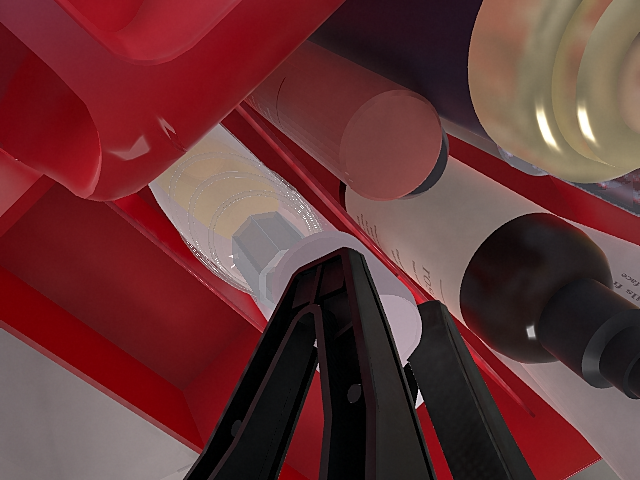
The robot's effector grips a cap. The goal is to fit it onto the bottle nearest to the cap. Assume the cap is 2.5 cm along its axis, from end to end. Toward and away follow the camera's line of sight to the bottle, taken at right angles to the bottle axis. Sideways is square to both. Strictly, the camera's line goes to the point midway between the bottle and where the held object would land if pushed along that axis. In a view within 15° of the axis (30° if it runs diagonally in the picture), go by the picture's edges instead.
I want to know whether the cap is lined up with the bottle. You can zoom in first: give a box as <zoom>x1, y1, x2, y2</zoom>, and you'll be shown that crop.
<zoom>190, 150, 380, 340</zoom>
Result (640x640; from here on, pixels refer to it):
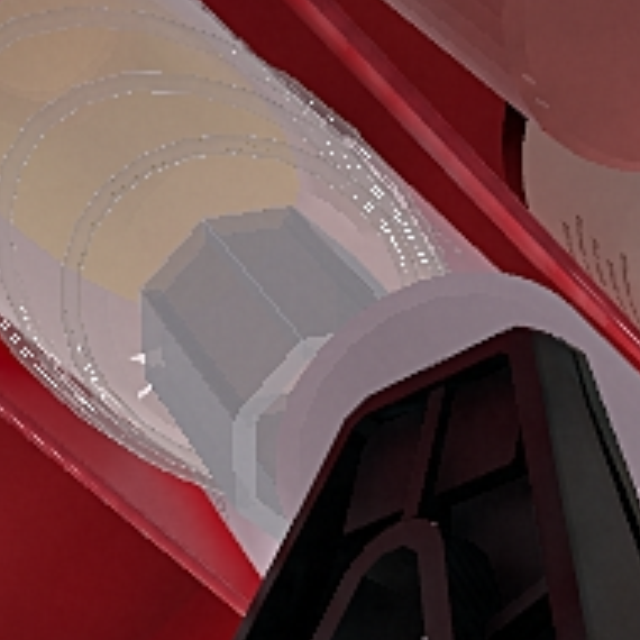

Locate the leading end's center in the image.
(444, 433)

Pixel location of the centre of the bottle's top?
(352, 443)

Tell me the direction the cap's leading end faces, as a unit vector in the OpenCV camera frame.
[-0.38, -0.44, 0.81]

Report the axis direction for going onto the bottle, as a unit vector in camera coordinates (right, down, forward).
[-0.38, -0.40, 0.84]

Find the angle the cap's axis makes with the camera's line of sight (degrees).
38

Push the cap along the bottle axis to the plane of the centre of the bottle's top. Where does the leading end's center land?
(383, 364)

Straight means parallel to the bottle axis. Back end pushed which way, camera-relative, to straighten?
Toward the camera.

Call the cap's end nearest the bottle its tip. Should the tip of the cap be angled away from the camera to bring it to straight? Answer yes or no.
yes

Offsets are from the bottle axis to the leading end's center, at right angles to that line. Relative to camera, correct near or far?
Far
